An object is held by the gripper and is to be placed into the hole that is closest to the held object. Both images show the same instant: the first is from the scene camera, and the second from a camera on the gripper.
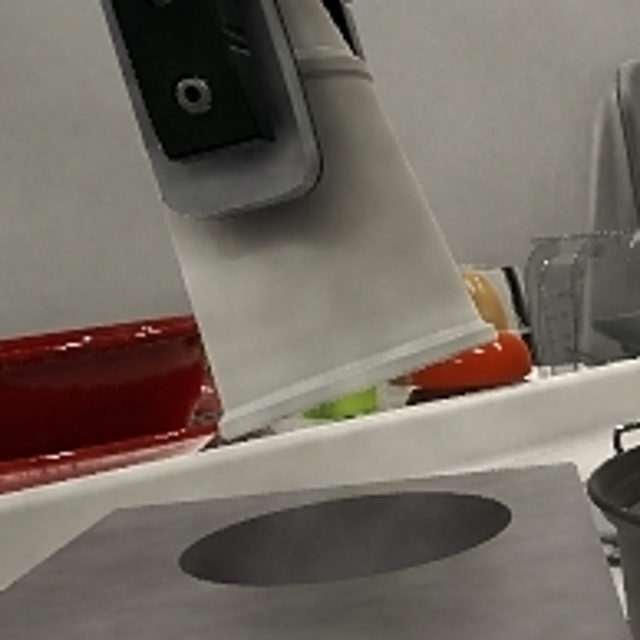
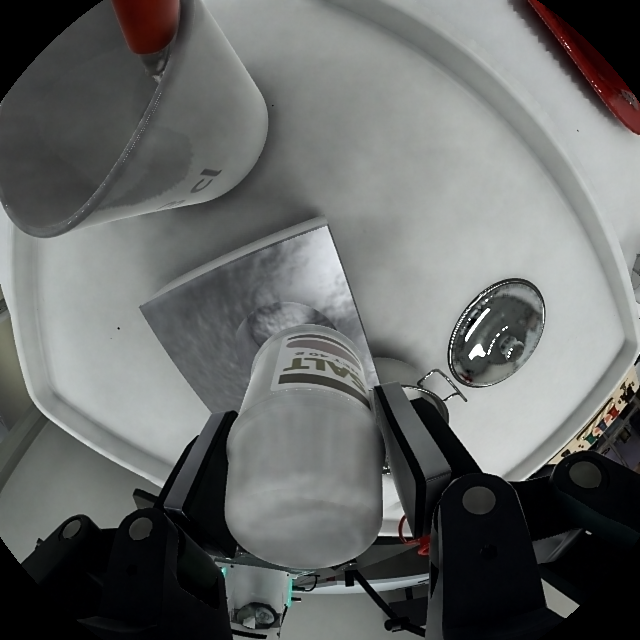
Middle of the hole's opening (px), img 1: [350, 532]
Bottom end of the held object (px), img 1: [365, 389]
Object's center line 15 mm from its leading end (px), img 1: [332, 301]
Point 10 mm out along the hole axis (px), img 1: [343, 469]
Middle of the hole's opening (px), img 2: [287, 351]
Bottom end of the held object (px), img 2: [309, 380]
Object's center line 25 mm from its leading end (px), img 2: [306, 413]
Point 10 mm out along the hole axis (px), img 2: [285, 364]
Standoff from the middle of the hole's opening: 20.7 mm
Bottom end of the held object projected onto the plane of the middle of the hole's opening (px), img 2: [309, 351]
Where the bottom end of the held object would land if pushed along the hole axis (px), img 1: [379, 514]
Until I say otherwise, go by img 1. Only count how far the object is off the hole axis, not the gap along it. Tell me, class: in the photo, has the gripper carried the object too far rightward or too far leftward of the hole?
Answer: It has carried it too far rightward.
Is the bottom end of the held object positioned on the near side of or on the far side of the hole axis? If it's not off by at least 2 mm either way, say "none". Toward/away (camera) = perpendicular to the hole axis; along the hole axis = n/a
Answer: Far side
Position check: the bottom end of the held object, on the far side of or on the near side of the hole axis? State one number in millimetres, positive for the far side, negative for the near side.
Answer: 9.1
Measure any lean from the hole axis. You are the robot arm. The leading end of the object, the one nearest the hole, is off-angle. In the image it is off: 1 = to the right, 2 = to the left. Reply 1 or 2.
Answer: 1
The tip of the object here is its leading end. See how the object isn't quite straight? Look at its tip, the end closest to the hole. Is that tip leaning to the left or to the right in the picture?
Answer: Right
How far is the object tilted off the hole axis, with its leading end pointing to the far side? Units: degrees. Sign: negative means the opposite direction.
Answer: -7
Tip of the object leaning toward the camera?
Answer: Yes
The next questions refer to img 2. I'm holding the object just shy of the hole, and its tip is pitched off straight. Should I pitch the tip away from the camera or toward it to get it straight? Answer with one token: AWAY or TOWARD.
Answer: TOWARD
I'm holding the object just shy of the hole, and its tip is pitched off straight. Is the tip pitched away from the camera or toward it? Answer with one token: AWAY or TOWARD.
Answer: AWAY
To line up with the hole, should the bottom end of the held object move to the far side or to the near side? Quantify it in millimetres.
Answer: 1.4 mm to the far side
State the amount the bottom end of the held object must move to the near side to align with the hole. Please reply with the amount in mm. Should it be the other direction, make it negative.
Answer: -1.4
